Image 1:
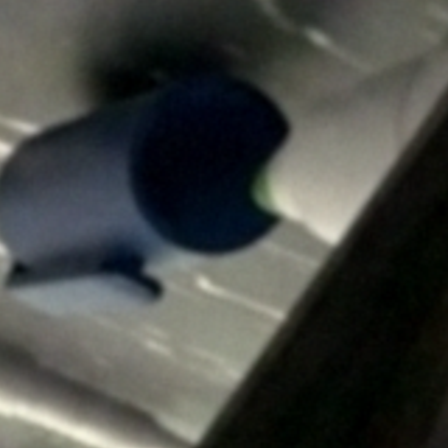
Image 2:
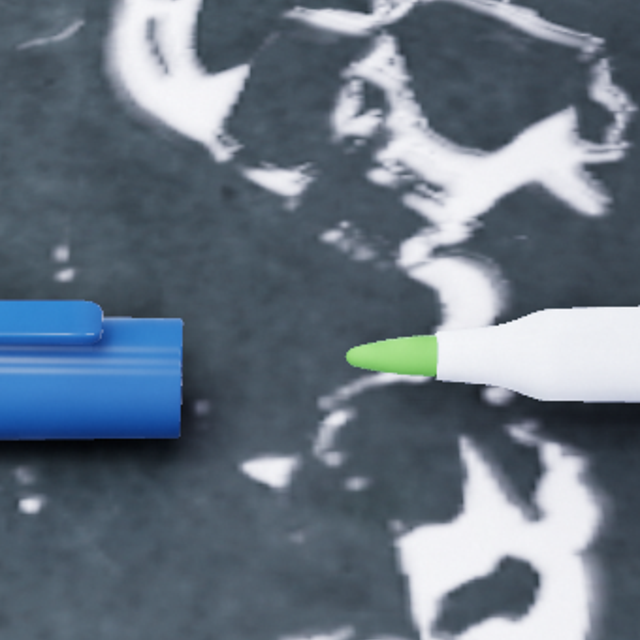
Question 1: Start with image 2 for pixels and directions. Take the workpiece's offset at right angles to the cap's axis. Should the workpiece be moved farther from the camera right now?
Yes
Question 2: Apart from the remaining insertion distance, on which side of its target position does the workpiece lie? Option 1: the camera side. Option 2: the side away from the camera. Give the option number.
1
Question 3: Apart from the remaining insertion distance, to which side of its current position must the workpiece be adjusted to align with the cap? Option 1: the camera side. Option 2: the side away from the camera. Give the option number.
2
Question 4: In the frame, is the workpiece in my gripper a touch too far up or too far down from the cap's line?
up
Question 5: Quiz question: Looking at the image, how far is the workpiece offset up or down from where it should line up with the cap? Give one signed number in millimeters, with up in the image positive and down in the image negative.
+2 mm
